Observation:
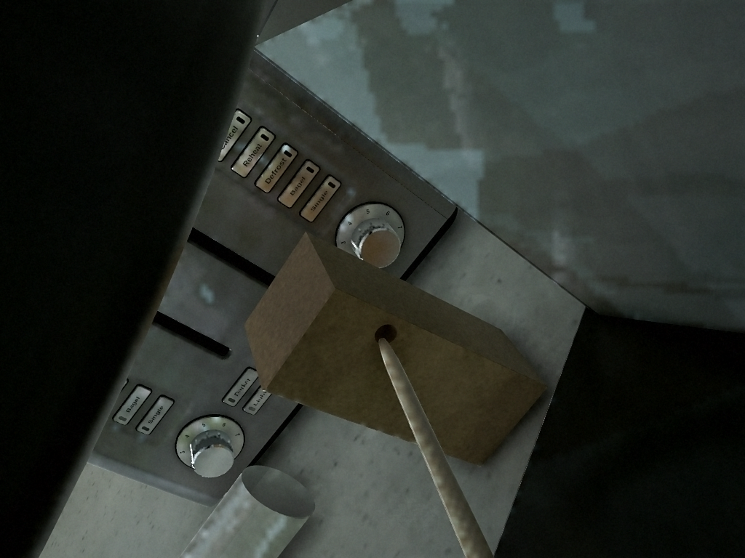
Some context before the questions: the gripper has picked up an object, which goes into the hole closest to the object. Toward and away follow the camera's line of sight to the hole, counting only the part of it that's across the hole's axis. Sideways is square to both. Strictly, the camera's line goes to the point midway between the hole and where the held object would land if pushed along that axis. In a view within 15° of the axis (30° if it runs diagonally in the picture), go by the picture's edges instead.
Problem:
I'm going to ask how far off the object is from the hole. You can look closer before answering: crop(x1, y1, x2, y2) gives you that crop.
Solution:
crop(320, 310, 420, 410)
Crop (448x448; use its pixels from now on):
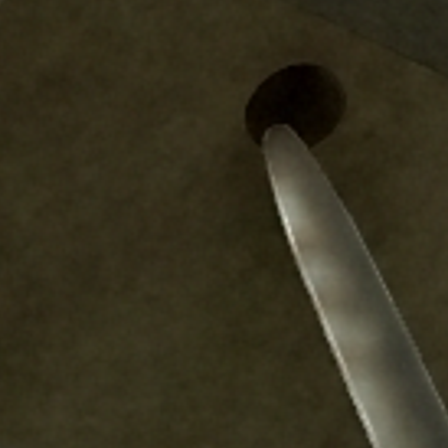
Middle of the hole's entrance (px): (295, 108)
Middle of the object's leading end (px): (276, 133)
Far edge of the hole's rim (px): (316, 145)
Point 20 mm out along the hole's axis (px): (379, 256)
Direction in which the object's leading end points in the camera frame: [-0.23, -0.46, 0.86]
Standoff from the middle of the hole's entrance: 1.2 mm
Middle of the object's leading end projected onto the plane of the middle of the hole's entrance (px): (271, 125)
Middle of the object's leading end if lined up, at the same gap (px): (300, 117)

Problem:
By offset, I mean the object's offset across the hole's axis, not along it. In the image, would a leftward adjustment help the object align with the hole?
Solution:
No

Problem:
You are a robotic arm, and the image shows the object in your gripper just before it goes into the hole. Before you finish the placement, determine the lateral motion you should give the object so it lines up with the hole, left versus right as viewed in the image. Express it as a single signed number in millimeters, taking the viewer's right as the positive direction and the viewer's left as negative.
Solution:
+2.3 mm

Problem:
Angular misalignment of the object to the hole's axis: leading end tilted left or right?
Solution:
Right

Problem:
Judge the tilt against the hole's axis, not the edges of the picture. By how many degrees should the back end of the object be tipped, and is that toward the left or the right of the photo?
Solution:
3°, toward the right.

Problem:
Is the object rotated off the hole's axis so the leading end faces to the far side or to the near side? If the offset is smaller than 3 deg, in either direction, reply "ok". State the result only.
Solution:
Far side

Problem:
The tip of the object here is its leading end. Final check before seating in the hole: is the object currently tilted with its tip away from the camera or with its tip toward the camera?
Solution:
It is tilted with its tip 4° away from the camera.
